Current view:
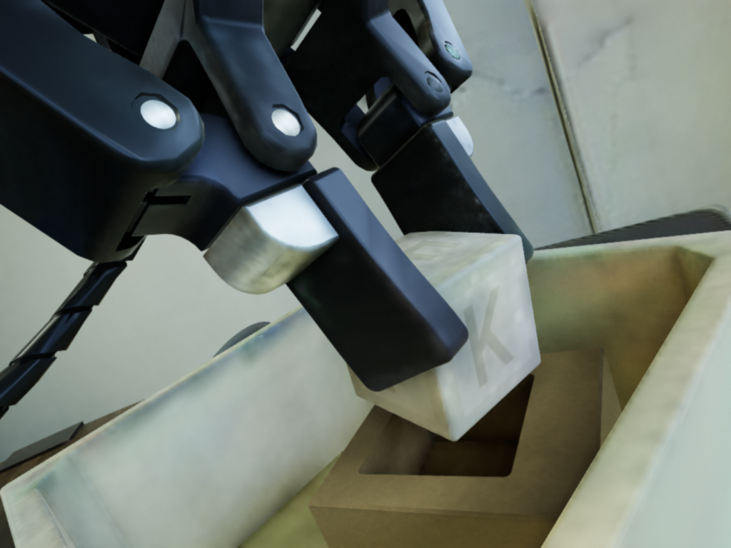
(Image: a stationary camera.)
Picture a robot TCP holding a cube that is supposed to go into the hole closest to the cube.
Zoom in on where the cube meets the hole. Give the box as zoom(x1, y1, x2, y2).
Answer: zoom(240, 178, 610, 548)
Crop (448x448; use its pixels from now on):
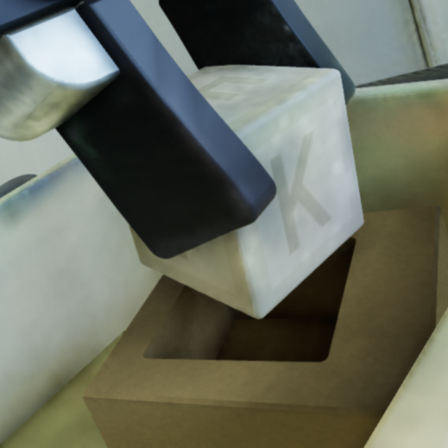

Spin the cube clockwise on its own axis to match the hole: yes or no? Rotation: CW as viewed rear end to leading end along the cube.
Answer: No

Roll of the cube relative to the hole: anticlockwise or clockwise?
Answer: Clockwise

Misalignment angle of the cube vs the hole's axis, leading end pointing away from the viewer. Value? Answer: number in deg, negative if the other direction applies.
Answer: 5

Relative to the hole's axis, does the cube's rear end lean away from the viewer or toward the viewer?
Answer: Toward

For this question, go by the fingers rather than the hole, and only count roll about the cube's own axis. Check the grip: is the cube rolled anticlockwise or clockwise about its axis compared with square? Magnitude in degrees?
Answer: Clockwise, 14°

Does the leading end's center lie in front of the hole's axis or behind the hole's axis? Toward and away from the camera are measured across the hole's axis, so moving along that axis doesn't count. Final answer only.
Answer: Behind

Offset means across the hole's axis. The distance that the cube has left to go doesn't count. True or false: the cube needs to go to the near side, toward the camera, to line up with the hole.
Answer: True
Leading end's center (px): [249, 245]
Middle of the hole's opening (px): [253, 294]
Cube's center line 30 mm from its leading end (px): [214, 95]
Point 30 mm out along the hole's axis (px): [195, 144]
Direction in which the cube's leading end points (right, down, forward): [0.25, 0.91, 0.32]
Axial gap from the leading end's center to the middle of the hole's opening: 6.1 mm
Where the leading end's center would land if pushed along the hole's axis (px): [260, 273]
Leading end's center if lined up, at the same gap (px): [242, 266]
